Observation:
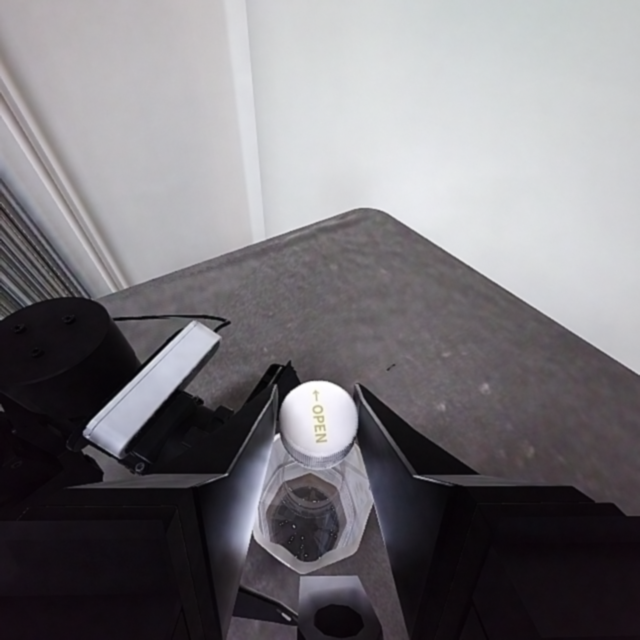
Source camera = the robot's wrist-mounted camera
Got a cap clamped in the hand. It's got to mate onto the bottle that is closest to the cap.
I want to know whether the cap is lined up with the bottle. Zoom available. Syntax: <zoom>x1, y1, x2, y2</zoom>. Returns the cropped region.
<zoom>230, 380, 420, 570</zoom>
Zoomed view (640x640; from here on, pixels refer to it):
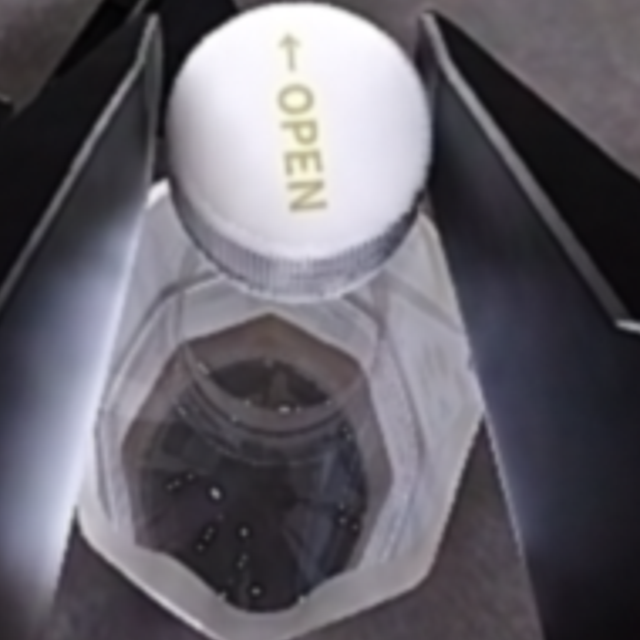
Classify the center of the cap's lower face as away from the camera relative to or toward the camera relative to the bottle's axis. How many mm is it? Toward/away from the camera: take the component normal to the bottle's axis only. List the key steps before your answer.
Lower end at (295, 170), bottle at (284, 286)
Gap along the axis ≈ 2.5 mm
Pushed straight on, it lands at (294, 177)
Its miss has a component of 109.4 px away from the camera
Scale that way ≈ 8.76 px/mm
Offset = 109.4 / 8.76 = 12.5 mm
So: 12.5 mm away
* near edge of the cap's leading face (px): (278, 303)
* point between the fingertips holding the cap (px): (295, 44)
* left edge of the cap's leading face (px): (173, 153)
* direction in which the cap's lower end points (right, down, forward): [-0.04, 0.66, 0.75]
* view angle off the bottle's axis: 14°
